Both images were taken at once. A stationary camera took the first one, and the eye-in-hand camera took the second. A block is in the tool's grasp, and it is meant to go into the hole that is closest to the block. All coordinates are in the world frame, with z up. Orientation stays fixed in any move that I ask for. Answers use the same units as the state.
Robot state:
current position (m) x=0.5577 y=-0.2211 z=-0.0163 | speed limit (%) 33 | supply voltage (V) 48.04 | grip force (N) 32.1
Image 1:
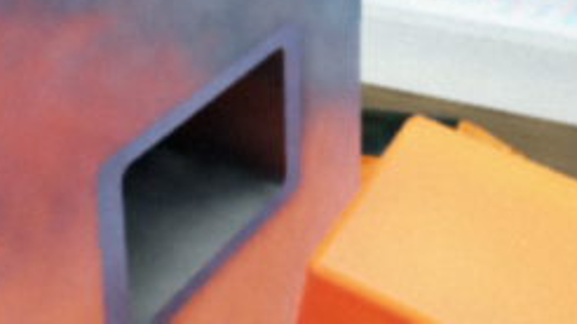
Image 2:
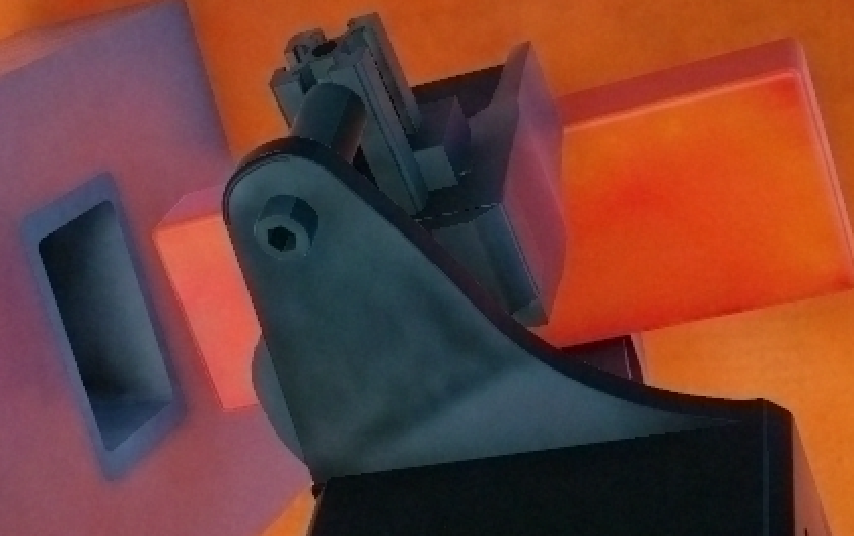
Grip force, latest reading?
32.1 N

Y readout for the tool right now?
-0.2211
